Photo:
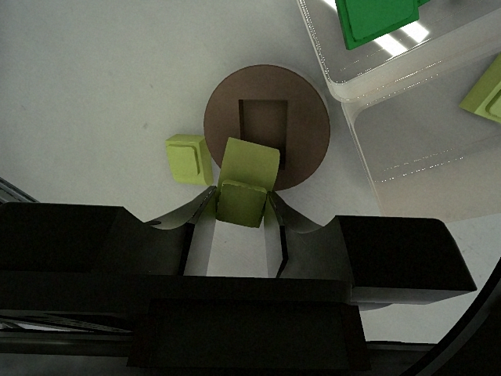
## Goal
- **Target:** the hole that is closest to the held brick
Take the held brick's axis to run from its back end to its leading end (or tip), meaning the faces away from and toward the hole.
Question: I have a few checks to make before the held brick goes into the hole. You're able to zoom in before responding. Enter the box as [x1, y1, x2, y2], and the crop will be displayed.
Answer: [150, 60, 370, 280]
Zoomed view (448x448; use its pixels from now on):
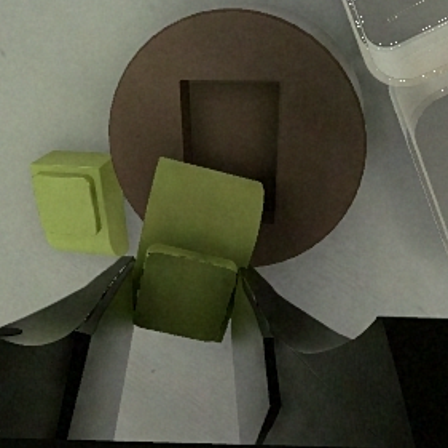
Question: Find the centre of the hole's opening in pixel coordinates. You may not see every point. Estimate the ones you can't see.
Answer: [229, 155]
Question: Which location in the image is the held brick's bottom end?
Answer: [192, 239]
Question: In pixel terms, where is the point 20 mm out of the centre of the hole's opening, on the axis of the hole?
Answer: [215, 176]
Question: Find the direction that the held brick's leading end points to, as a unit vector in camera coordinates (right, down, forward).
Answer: [0.01, -0.46, 0.89]
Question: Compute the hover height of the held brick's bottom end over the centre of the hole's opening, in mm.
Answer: 24.8 mm
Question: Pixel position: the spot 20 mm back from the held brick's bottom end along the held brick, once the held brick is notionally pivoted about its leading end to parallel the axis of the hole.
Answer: [173, 271]
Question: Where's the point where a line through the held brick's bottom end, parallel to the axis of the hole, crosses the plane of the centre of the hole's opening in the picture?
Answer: [211, 208]
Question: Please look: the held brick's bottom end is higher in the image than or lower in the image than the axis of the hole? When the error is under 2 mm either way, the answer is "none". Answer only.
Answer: lower
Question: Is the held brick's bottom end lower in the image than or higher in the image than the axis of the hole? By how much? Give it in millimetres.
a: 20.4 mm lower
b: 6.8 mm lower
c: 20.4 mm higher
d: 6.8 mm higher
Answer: a
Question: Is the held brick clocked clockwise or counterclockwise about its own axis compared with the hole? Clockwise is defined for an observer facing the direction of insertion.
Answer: clockwise
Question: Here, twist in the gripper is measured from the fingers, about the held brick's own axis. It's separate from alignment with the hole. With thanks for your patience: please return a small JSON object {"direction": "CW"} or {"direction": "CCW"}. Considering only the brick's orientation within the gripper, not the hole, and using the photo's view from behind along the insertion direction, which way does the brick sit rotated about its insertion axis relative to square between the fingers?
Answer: {"direction": "CW"}
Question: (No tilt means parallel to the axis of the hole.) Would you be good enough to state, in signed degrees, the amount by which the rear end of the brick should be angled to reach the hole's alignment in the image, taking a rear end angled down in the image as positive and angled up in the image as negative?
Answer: +3°
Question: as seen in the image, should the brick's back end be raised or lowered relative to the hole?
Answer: it should be lowered.
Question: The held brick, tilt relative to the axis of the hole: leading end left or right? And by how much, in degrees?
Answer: left, 14°
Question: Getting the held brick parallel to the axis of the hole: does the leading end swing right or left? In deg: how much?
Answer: right, 14°
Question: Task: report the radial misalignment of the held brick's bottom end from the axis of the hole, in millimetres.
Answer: 21.3 mm
